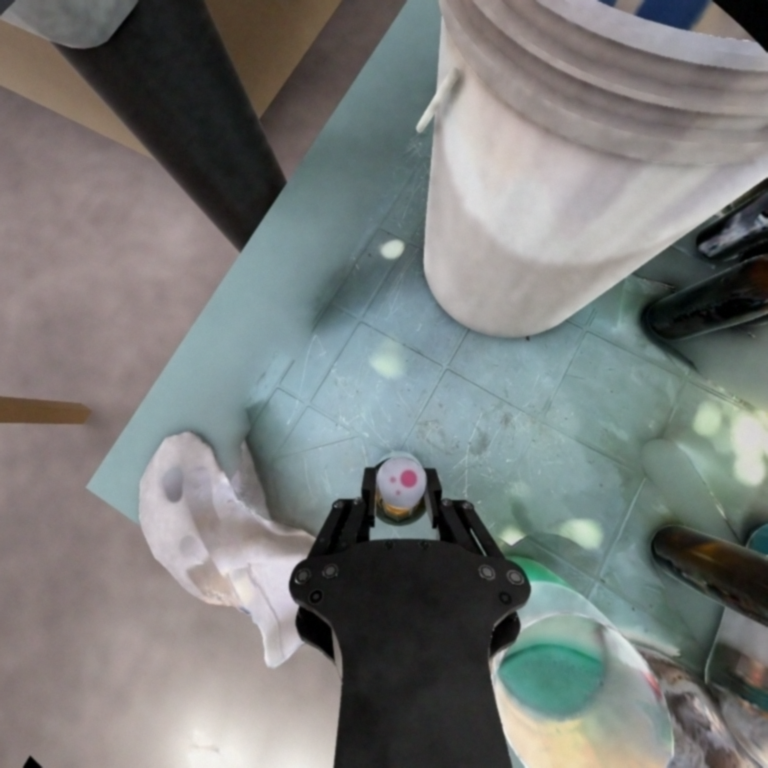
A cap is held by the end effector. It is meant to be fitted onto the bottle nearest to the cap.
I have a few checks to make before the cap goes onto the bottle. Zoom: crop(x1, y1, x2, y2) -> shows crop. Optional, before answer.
crop(340, 400, 490, 550)
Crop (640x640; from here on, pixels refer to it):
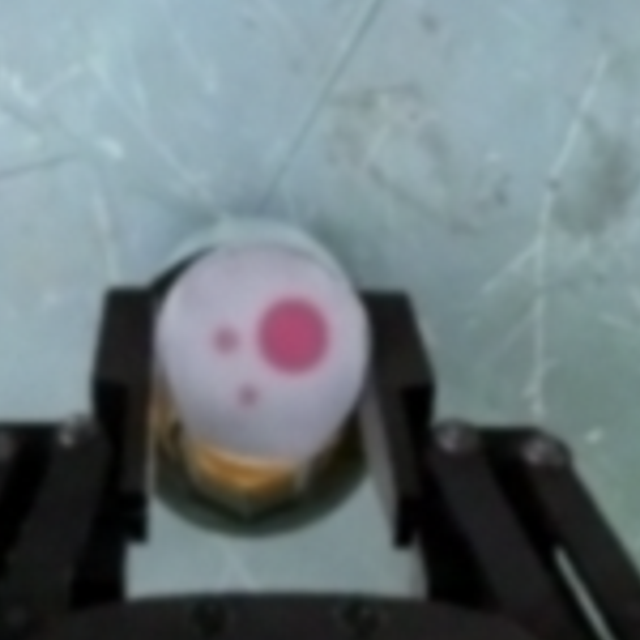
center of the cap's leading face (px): [255, 343]
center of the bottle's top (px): [248, 442]
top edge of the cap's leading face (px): [254, 241]
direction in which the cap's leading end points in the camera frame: [-0.01, 0.27, 0.96]
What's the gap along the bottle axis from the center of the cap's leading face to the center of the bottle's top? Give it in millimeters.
Can't tell exactly when looking along the axis: roughly 0 to 19 mm. A look from the side would help.
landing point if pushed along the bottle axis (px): [255, 339]
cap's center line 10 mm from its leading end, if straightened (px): [255, 356]
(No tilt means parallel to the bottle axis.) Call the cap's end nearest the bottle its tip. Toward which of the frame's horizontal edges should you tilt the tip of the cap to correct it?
Toward the top edge
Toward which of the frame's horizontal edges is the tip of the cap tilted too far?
Toward the bottom edge
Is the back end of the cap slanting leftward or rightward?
It slants rightward.
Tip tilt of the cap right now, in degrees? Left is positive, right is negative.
+4.0°
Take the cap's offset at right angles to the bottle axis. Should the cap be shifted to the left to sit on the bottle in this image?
Yes
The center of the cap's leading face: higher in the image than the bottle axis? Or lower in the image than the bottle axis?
higher
